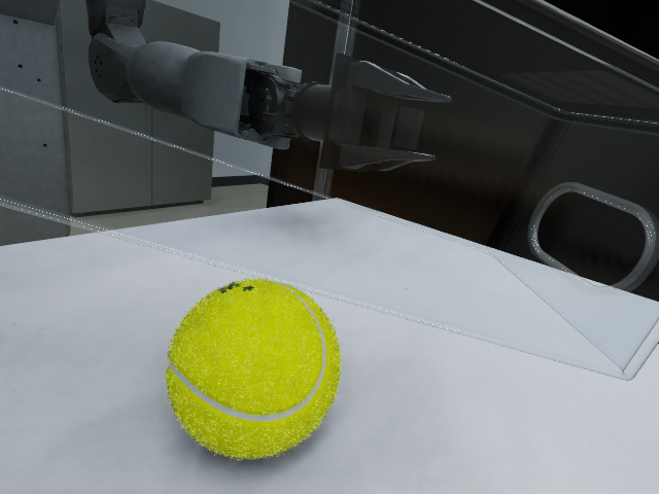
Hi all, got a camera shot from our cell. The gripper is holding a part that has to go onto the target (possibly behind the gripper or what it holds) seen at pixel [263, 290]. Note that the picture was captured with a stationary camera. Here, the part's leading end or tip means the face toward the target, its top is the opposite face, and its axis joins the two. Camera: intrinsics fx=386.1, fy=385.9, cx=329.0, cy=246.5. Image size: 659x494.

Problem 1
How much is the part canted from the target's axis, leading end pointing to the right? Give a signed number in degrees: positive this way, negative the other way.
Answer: -11
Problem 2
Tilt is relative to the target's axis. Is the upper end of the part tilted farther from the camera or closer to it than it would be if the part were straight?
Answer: closer
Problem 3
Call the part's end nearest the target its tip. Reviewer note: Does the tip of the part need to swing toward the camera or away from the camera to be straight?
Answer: The tip needs to swing 3° toward the camera.
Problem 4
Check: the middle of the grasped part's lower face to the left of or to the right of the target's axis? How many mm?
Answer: left, 9.8 mm
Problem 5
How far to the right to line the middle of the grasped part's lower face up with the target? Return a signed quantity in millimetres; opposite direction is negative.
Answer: 9.8
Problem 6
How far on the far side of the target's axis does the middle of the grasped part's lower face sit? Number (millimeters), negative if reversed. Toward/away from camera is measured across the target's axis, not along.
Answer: 3.4
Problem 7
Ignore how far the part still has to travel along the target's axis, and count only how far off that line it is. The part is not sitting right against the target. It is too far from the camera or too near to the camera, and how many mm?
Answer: Too far from the camera, by 3.4 mm.
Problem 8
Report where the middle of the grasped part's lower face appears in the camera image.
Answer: [243, 205]
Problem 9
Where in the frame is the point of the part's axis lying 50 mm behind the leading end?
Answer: [289, 53]
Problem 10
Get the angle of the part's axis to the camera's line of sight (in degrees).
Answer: 72°
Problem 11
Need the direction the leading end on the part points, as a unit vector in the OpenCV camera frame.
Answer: [-0.35, 0.87, 0.34]
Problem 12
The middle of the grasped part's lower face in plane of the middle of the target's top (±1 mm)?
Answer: no
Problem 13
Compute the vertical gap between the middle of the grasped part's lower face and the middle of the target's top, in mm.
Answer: 30.0 mm
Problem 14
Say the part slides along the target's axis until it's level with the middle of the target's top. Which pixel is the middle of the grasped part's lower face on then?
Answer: [237, 283]
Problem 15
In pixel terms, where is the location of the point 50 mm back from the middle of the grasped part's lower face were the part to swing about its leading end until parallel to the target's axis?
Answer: [257, 44]
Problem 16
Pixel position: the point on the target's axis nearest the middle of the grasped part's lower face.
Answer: [272, 211]
